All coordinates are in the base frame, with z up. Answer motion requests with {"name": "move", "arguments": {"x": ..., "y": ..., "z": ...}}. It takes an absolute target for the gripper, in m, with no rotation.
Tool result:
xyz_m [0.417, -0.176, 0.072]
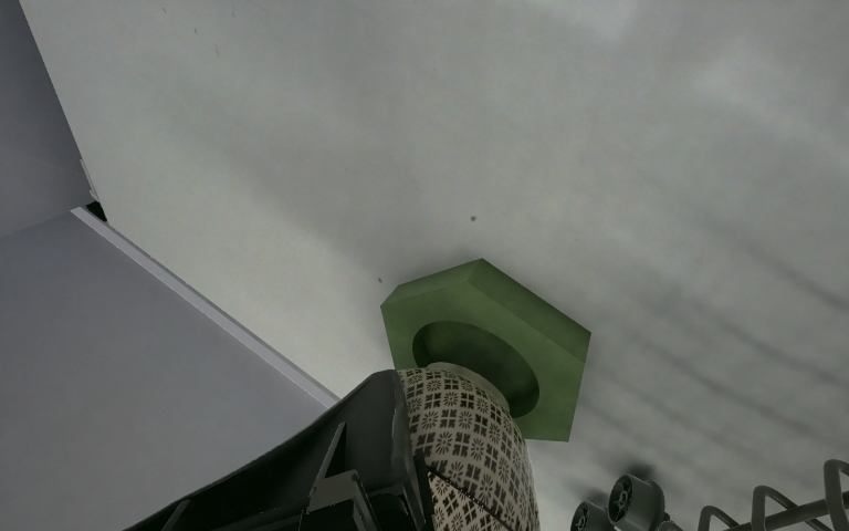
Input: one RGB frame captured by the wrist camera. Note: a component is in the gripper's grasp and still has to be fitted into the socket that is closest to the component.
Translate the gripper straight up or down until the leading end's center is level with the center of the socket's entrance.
{"name": "move", "arguments": {"x": 0.417, "y": -0.176, "z": 0.066}}
